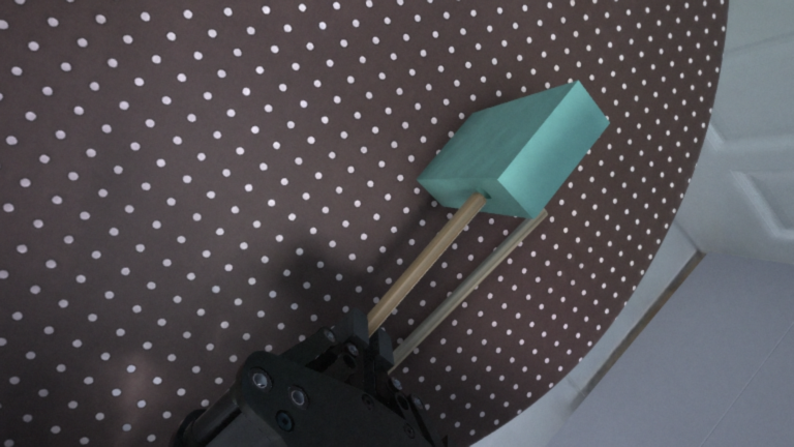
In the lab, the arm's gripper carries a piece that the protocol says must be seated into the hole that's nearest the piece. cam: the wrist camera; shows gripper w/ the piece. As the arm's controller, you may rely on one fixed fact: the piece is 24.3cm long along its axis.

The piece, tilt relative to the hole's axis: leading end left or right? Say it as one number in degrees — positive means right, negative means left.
2
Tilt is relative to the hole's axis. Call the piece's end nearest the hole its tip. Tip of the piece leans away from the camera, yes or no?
No
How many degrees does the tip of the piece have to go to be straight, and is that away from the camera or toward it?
4°, away from the camera
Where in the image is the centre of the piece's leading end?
[481, 195]
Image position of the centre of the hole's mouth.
[483, 193]
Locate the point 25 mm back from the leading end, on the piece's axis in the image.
[441, 241]
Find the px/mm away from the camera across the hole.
0.8
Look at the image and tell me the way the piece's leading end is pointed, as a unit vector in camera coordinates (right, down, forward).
[0.66, -0.75, 0.07]
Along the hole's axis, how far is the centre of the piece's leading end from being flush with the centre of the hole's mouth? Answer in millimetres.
1.9 mm
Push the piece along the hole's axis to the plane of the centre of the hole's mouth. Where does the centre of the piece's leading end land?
[484, 192]
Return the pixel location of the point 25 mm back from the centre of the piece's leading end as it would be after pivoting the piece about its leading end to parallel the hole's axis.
[443, 242]
